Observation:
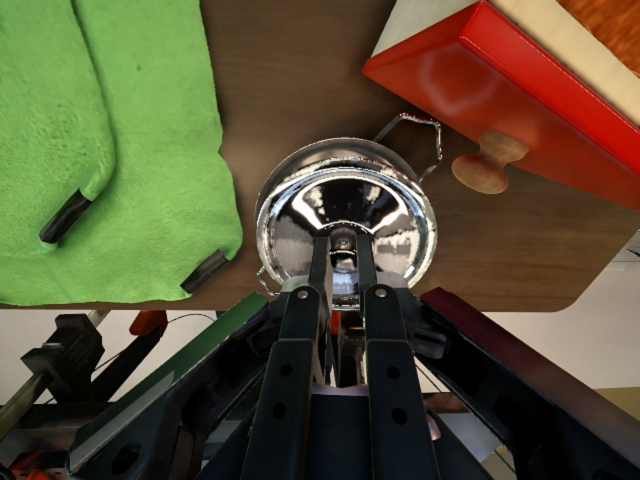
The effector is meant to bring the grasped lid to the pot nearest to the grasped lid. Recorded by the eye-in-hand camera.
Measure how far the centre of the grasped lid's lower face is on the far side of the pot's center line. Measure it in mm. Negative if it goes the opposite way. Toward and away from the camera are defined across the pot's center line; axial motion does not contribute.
5.8
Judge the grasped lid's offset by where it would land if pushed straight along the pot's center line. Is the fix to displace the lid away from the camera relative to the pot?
No
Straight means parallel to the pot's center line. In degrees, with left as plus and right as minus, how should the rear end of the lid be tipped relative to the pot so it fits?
-7°
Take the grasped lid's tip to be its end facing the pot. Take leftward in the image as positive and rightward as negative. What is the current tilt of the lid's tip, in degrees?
-7°
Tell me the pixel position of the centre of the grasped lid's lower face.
(343, 246)
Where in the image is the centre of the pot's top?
(340, 228)
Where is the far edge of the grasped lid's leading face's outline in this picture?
(358, 306)
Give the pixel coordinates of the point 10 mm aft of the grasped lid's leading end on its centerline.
(343, 257)
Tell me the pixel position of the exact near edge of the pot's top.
(318, 140)
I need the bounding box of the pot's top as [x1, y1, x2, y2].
[254, 136, 424, 290]
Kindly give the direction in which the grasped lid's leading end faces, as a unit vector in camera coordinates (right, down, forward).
[0.08, -0.53, 0.84]
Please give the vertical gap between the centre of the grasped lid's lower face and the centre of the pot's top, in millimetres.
10.8 mm
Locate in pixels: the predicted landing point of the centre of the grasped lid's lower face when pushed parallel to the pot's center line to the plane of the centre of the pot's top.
(341, 236)
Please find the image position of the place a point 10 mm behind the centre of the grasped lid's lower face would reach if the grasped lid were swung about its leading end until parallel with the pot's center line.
(346, 257)
